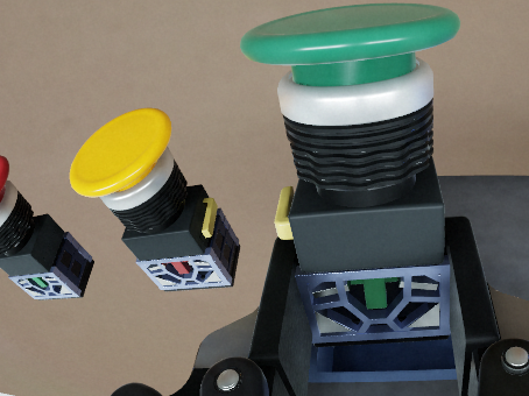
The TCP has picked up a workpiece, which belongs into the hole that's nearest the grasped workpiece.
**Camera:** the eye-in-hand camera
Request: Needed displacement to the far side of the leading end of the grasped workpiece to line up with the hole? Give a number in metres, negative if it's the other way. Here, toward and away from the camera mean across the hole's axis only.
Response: -0.0003

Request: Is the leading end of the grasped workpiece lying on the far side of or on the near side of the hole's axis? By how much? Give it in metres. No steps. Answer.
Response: 0.0003 m to the far side

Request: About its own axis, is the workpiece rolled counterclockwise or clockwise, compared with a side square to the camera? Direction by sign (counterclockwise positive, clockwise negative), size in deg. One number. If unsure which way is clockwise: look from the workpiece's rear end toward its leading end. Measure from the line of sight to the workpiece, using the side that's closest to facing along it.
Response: -4

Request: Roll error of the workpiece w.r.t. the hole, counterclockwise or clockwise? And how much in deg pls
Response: 2 degrees counterclockwise

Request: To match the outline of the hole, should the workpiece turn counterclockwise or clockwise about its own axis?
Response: clockwise

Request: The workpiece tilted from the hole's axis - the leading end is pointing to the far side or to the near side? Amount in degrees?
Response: 11 degrees to the near side
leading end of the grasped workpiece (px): x=380, y=314
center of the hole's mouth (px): x=390, y=325
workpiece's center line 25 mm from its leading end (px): x=372, y=240
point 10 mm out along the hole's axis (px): x=389, y=305
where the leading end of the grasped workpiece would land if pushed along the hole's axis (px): x=382, y=325
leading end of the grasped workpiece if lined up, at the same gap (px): x=389, y=314
